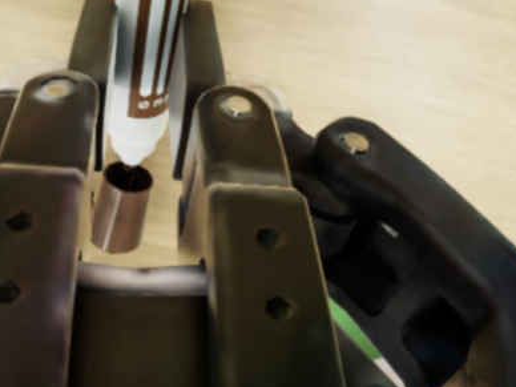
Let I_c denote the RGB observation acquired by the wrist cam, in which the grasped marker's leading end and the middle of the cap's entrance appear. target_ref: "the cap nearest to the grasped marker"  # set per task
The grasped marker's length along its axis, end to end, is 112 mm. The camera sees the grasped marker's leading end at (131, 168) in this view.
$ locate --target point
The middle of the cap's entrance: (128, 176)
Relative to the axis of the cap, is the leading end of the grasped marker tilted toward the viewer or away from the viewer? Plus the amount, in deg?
Away, 18.5 degrees
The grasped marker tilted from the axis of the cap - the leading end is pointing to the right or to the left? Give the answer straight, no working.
Right
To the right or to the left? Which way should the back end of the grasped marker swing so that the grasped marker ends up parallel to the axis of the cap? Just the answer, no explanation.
Right
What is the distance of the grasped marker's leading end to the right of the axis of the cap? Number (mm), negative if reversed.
0
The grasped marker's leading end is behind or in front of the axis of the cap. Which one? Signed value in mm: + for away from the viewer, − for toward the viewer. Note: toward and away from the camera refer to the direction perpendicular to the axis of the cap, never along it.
3
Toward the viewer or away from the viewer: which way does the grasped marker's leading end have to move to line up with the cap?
Toward
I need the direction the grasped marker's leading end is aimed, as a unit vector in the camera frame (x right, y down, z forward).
[-0.12, 0.53, 0.84]
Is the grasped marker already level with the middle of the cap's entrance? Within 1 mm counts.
Yes
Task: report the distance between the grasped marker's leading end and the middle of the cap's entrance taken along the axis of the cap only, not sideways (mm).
1 mm
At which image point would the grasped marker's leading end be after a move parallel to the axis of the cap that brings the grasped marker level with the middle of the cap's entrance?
(130, 170)
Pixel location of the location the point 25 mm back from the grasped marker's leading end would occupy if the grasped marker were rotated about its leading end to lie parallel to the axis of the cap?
(150, 97)
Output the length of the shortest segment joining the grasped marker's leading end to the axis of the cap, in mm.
3 mm
